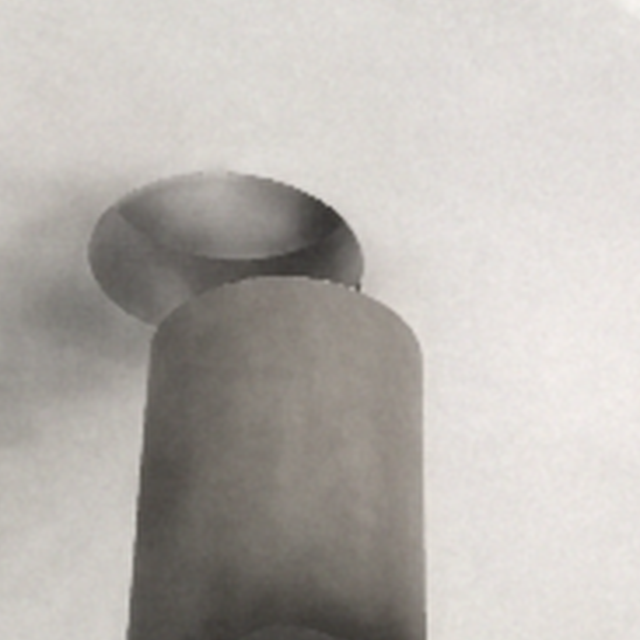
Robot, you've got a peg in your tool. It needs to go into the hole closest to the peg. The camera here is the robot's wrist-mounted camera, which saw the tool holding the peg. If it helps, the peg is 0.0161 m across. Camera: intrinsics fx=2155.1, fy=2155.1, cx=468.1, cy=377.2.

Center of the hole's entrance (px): (226,263)
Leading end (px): (286,355)
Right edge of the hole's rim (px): (361,271)
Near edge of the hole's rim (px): (229,175)
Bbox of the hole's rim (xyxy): [90, 175, 361, 343]
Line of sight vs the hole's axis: 52 degrees
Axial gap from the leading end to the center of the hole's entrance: 11 mm
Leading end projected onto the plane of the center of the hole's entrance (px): (292,216)
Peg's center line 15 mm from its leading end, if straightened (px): (278,575)
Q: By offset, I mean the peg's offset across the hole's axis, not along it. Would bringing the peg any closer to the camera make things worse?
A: Yes
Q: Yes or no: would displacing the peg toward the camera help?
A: No
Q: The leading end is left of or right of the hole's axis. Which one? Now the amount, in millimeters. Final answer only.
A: Right, 4 mm
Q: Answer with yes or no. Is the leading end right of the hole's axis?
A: Yes
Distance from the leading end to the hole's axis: 6 mm
